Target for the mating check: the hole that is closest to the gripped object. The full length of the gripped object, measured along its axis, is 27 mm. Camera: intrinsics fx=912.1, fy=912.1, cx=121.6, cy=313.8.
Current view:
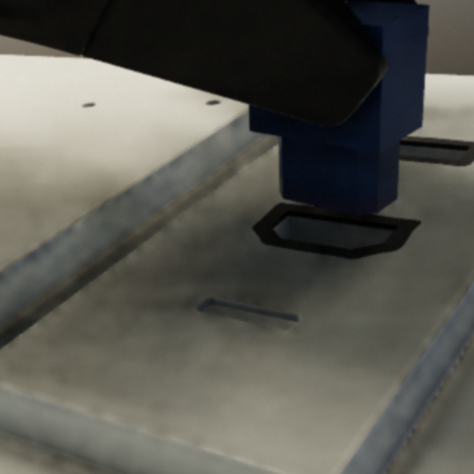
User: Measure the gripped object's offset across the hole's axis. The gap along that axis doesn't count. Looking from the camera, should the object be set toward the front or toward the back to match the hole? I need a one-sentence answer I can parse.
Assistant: It should be set toward the back.
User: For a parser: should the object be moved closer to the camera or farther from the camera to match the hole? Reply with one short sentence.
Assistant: It should be moved farther from the camera.
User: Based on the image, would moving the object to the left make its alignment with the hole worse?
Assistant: No
